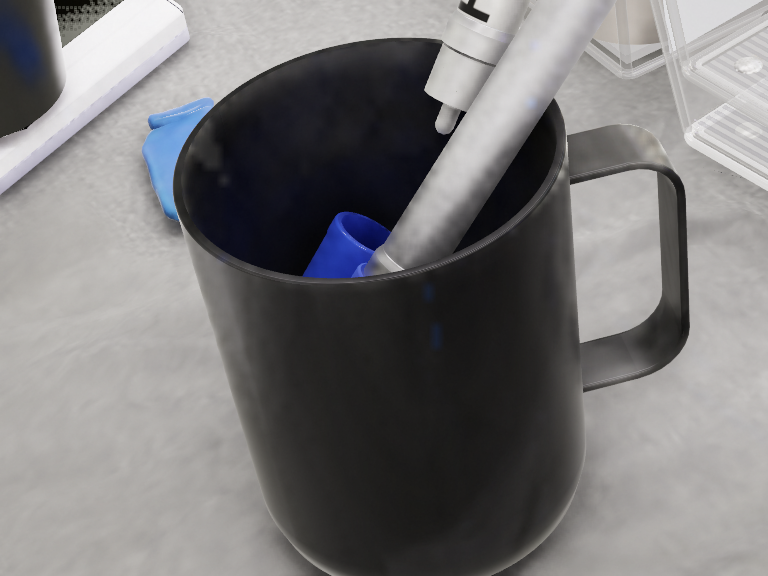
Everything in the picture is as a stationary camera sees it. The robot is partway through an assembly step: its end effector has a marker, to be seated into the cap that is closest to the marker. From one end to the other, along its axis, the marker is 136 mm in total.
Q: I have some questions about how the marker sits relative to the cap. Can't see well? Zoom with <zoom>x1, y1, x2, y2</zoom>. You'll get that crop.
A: <zoom>230, 0, 630, 400</zoom>
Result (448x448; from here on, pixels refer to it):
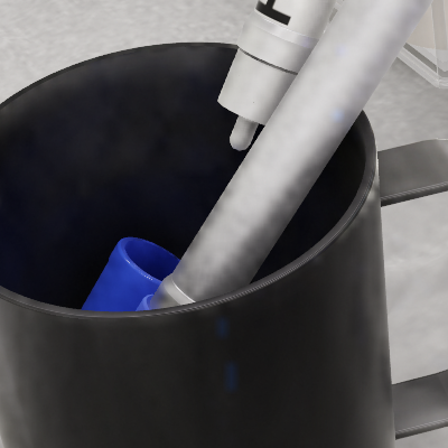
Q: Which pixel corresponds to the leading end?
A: [236, 149]
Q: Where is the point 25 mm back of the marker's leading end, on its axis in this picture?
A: [286, 28]
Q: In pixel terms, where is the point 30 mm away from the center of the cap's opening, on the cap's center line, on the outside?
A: [231, 141]
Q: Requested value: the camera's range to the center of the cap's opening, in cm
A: 40.1 cm
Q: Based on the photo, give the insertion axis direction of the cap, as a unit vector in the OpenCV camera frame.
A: [-0.48, 0.78, 0.40]
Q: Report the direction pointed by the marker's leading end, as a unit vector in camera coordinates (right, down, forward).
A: [-0.37, 0.89, 0.28]
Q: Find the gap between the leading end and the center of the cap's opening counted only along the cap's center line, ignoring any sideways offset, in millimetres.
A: 31.5 mm
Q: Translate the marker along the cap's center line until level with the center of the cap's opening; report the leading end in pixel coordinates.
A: [157, 279]
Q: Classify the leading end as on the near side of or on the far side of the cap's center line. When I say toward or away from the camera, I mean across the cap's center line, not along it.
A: near side
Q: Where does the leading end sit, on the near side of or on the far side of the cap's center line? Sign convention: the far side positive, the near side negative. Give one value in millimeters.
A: -7.5
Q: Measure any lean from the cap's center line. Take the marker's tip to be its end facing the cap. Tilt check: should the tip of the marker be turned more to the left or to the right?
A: left
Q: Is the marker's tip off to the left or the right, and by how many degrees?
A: The right, 9°
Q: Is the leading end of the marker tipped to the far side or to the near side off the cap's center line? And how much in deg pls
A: near side, 7°
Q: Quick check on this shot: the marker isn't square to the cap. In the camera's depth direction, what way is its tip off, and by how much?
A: Toward the camera, 7°
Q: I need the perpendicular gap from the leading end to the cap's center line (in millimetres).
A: 7.7 mm
